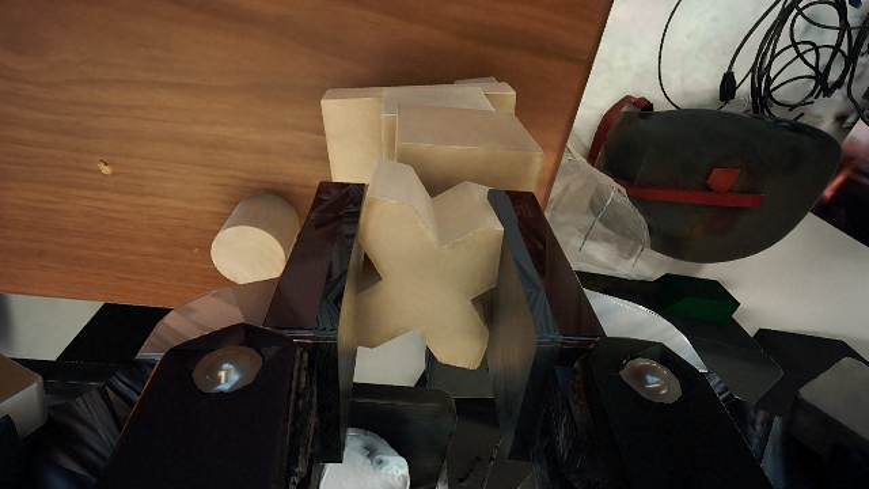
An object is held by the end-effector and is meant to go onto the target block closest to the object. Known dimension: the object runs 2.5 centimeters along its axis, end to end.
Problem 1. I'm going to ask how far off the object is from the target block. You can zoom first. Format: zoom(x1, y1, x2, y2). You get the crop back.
zoom(220, 0, 630, 410)
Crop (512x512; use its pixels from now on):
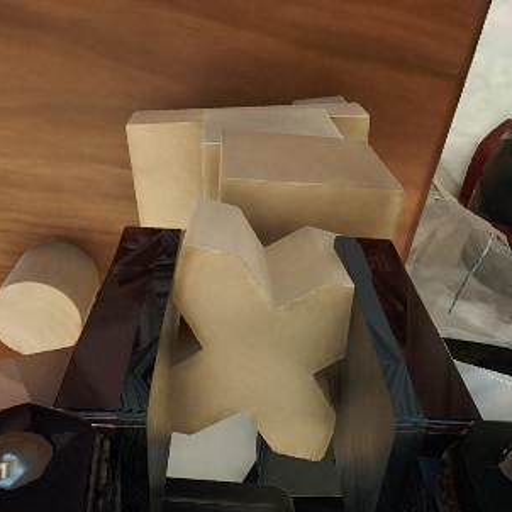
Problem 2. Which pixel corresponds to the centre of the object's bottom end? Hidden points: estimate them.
[251, 287]
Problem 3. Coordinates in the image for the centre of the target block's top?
[304, 267]
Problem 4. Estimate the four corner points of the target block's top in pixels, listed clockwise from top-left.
[220, 176], [408, 189], [373, 341], [211, 335]
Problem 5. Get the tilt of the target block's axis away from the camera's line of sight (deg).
28.5
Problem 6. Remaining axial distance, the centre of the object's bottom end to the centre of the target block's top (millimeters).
5.4 mm
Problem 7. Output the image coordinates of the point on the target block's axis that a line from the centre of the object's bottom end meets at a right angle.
[308, 283]
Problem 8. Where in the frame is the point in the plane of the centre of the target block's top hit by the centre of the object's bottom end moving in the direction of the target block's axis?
[250, 271]
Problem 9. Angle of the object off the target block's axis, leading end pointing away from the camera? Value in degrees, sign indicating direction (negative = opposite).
9.1
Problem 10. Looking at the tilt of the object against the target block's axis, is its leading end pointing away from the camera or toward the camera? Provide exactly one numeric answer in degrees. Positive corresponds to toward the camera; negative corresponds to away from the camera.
-9.1
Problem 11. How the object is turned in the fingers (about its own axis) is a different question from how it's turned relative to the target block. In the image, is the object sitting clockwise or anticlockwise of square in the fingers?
clockwise
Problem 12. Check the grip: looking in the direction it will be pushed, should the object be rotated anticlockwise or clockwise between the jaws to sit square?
It should be rotated anticlockwise between the jaws.
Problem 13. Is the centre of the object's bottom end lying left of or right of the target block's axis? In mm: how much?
8.9 mm left
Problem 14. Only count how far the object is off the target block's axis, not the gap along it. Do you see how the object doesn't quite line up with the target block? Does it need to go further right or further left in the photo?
It needs to go further right.
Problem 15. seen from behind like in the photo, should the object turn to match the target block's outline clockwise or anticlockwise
anticlockwise
